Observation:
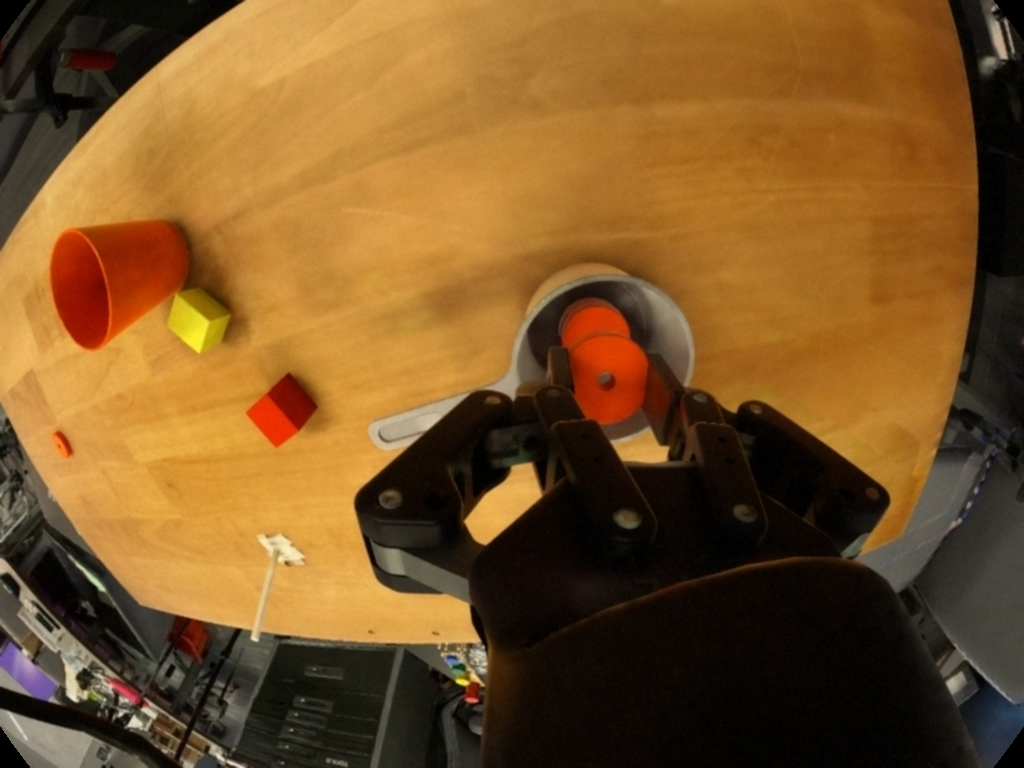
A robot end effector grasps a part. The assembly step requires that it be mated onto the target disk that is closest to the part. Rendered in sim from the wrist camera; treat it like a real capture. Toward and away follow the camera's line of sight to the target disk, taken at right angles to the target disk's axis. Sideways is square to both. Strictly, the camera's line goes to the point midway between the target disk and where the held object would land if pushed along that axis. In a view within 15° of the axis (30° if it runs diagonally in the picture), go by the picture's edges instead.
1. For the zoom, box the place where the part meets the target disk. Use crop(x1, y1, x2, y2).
crop(470, 260, 690, 480)
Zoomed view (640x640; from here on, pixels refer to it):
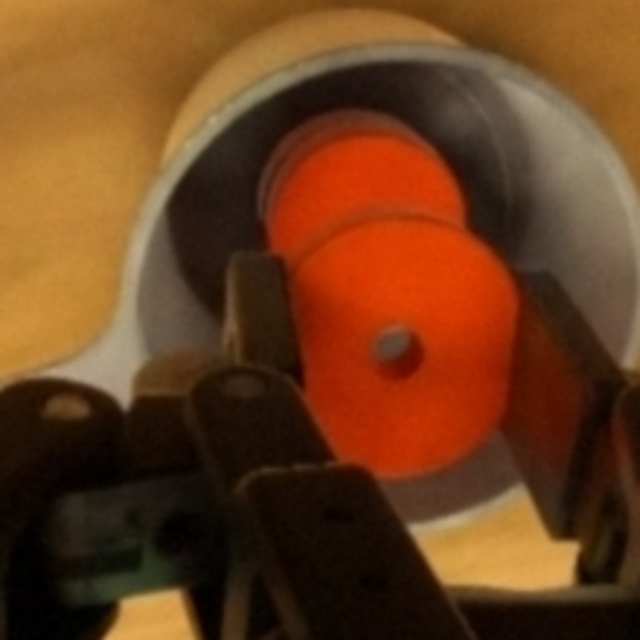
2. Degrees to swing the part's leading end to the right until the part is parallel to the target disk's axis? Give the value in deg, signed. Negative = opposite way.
+5
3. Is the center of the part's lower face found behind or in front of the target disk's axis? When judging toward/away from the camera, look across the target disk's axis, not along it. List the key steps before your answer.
Leading end at (386, 332), target disk at (369, 230)
Gap along the axis ≈ 53.4 mm
Pushed straight on, it lands at (339, 204)
Its miss has a component of 35.1 px toward the viewer
Scale that way ≈ 5.09 px/mm
Offset = 35.1 / 5.09 = 6.9 mm
Answer: in front
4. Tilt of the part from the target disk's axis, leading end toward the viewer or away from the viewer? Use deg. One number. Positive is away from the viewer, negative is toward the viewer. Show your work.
Leading end at (386, 332)
10 mm back along its center line: (400, 351)
If it were straight, that would be at (398, 364)
The difference has a component of 11.0 px toward the viewer
At about 6.51 px/mm, that's 11.0 / 6.51 = 1.7 mm
Its rear end leans asin(1.7 / 10) = 10° that way, so its leading end points away from the viewer
Answer: +10
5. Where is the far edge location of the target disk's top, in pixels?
(401, 315)
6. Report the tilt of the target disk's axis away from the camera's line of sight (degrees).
23
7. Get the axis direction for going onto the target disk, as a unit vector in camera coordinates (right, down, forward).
[0.03, -0.45, 0.89]
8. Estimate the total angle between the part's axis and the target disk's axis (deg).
11
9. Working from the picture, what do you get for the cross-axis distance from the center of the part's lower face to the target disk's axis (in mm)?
7.6
